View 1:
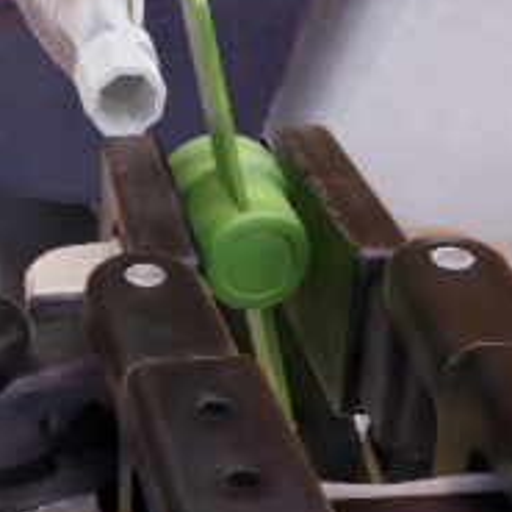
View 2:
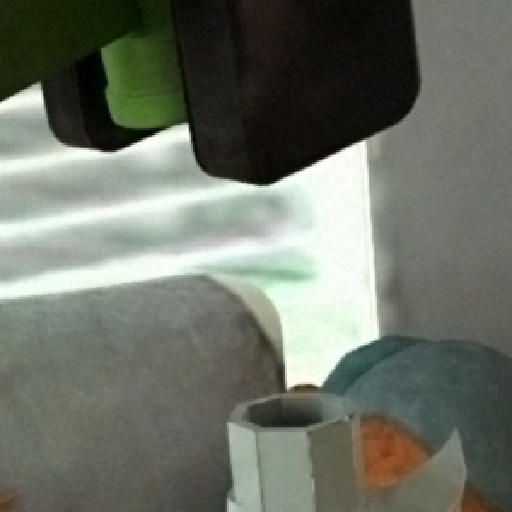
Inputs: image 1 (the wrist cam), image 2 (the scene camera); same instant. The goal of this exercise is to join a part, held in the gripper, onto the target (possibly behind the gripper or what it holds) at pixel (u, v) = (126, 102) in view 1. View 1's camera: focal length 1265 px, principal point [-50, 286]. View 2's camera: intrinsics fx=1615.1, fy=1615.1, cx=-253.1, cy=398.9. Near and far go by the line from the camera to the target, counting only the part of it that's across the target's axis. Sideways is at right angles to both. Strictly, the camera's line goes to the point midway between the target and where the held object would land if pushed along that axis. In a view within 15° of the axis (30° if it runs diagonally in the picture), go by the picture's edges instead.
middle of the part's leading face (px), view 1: [213, 197]
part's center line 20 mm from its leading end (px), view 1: [259, 264]
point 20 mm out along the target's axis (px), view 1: [154, 170]
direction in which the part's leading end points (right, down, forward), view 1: [-0.09, -0.46, 0.88]
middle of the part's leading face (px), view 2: [207, 96]
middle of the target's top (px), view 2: [292, 411]
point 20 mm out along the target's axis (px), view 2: [275, 212]
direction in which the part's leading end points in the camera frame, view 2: [0.32, 0.89, 0.32]
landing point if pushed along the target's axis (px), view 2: [236, 408]
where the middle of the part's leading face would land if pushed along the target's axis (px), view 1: [161, 85]

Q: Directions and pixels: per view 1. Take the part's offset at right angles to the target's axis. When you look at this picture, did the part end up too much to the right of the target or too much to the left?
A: right

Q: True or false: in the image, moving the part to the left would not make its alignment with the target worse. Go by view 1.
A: True

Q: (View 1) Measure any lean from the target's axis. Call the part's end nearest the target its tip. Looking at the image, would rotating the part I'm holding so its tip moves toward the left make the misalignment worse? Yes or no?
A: Yes

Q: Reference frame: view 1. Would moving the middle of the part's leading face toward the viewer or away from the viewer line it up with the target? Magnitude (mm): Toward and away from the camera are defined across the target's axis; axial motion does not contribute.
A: away, 0.2 mm

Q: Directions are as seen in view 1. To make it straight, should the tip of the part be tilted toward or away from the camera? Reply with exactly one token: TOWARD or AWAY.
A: TOWARD

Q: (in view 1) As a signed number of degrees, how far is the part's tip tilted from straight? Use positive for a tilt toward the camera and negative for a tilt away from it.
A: -8°

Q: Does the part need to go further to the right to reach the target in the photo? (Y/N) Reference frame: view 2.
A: Y

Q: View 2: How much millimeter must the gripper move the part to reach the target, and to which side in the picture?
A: 5.3 mm to the right
